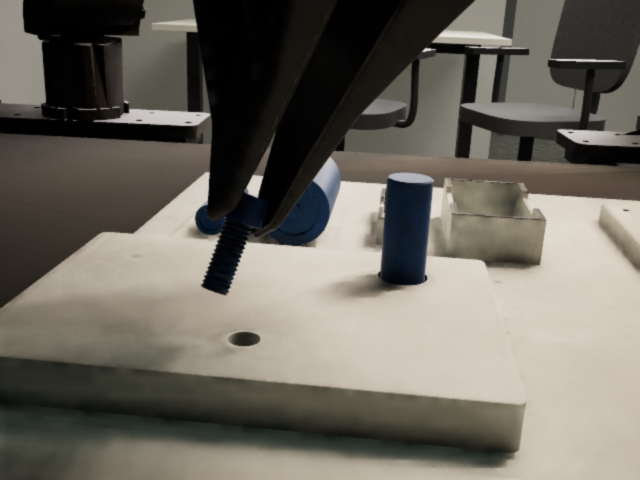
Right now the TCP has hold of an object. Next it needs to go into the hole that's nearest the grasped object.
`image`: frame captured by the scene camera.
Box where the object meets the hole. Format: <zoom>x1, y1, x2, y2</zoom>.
<zoom>100, 150, 350, 400</zoom>
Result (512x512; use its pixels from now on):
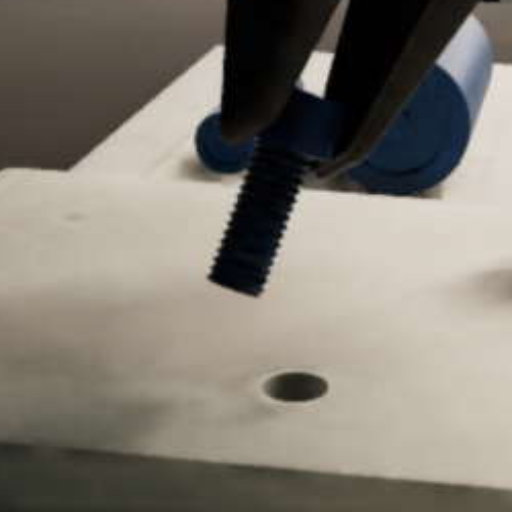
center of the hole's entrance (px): (295, 386)
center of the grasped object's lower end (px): (233, 287)
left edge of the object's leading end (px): (205, 277)
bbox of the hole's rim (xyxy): [262, 372, 327, 401]
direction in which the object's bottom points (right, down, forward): [-0.34, 0.94, 0.00]
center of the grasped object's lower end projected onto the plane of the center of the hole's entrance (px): (234, 386)
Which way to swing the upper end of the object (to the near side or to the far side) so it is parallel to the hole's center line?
near side
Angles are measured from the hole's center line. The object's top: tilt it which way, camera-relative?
Toward the camera.
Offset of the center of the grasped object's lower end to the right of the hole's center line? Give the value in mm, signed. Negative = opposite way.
-8
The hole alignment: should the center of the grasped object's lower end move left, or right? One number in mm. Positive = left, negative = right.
-8
